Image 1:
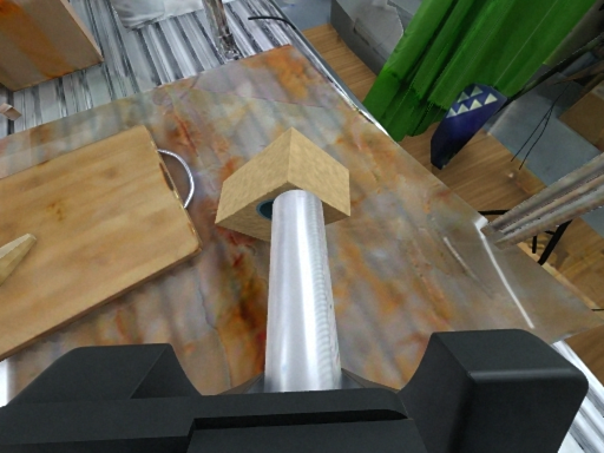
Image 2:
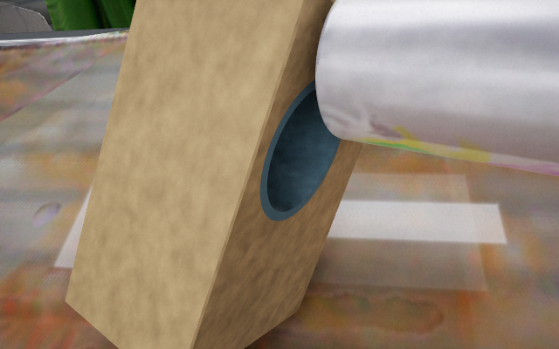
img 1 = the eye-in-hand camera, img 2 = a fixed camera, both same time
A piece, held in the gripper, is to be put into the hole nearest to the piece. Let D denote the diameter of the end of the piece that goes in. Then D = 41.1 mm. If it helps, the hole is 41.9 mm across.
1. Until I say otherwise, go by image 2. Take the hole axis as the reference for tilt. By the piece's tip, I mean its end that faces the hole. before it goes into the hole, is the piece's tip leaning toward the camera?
no
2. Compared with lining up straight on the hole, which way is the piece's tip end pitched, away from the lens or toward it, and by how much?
Away from the lens, 5.8°
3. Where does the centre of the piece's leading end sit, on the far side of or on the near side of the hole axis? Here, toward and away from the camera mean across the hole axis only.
Near side
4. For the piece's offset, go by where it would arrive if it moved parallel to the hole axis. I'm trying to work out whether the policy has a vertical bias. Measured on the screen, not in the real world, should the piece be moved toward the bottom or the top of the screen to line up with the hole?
Bottom
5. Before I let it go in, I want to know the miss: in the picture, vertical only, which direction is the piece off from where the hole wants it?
Up
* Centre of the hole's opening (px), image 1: (282, 211)
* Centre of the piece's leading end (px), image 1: (297, 206)
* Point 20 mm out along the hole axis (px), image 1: (280, 231)
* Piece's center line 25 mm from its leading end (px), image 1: (298, 230)
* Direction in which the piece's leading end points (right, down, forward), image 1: [-0.04, -0.81, 0.58]
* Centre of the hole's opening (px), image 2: (307, 150)
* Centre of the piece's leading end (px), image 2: (351, 65)
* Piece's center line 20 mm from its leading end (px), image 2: (423, 70)
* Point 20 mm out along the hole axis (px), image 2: (365, 176)
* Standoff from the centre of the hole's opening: 6.5 mm
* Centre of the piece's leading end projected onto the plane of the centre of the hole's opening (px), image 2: (331, 59)
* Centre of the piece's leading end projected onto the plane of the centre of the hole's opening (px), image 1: (297, 199)
